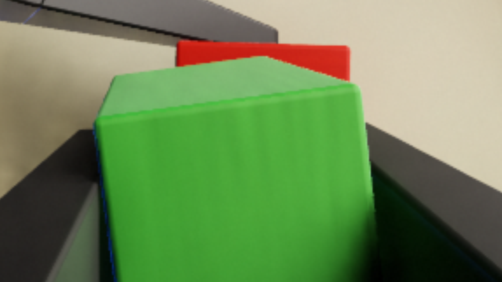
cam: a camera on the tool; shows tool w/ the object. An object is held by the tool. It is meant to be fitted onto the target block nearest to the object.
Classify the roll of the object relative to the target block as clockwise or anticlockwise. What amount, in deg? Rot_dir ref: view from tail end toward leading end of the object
Anticlockwise, 9 degrees
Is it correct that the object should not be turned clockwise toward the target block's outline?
No
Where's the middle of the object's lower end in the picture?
[199, 143]
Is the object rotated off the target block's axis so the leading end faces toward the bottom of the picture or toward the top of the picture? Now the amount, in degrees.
Up, 5 degrees
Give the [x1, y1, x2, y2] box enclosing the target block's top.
[169, 39, 352, 222]
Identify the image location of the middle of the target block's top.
[259, 130]
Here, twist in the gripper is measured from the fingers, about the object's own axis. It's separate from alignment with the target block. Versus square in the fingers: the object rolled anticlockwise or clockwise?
Anticlockwise
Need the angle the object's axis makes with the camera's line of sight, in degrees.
9 degrees
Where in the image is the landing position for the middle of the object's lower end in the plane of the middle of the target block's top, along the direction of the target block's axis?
[200, 141]
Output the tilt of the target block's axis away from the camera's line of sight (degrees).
3 degrees
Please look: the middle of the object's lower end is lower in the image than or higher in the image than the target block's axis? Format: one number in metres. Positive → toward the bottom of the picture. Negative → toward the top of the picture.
0.0021
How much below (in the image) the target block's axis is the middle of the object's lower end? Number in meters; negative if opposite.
0.0021
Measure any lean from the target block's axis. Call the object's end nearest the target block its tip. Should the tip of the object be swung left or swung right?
It should be swung right.
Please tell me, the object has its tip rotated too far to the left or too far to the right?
Too far to the left.
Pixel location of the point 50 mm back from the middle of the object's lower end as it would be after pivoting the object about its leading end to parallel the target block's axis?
[183, 166]
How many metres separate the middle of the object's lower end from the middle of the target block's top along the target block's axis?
Can't tell exactly from nearly end-on: probably 0.0010 to 0.0180 m. A look from the side would help.
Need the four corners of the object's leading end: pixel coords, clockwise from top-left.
[111, 75], [266, 54], [285, 209], [132, 229]
